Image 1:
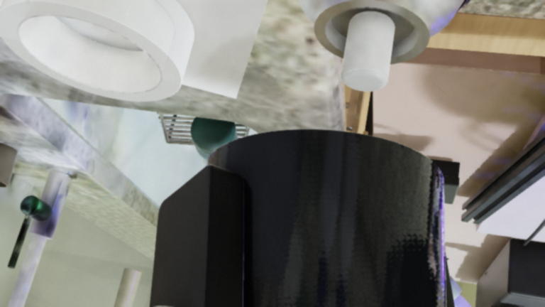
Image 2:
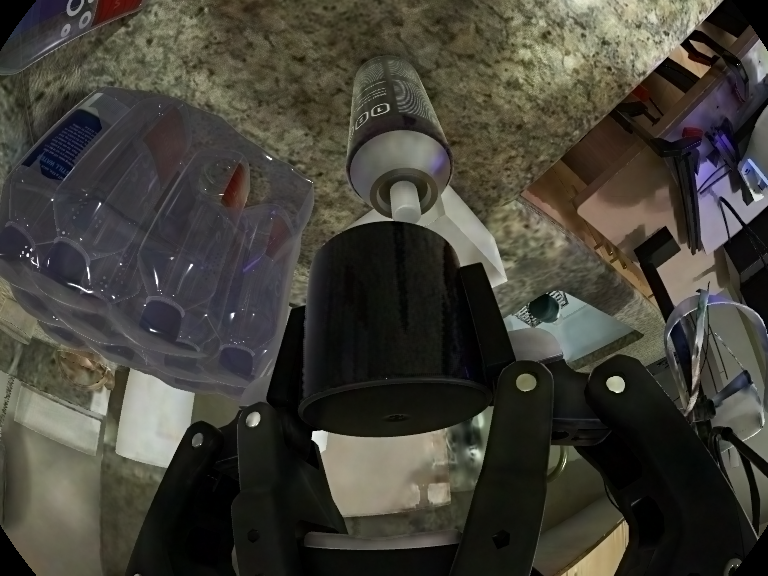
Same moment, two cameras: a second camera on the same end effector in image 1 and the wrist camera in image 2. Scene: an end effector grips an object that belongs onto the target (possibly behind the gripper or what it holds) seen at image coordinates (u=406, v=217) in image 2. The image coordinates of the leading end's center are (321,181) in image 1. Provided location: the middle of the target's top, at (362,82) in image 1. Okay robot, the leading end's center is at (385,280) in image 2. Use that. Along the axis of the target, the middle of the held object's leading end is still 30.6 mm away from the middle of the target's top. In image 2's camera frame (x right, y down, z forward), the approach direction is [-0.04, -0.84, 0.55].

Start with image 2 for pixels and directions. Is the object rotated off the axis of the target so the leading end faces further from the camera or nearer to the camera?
further

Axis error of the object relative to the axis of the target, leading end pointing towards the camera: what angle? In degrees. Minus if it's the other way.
-6

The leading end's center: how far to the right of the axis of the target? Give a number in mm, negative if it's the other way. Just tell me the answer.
-10

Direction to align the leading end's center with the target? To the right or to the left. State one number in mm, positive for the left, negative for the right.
-10

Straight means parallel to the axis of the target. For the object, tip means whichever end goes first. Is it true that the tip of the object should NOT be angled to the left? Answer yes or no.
yes

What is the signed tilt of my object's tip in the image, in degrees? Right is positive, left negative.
-2°
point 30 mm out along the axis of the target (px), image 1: (345,193)
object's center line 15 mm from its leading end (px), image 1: (317,247)
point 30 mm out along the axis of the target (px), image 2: (413,278)
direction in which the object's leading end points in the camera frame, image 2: [-0.06, -0.77, 0.64]
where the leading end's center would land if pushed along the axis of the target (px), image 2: (382,218)
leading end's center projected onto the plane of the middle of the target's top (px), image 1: (342,62)
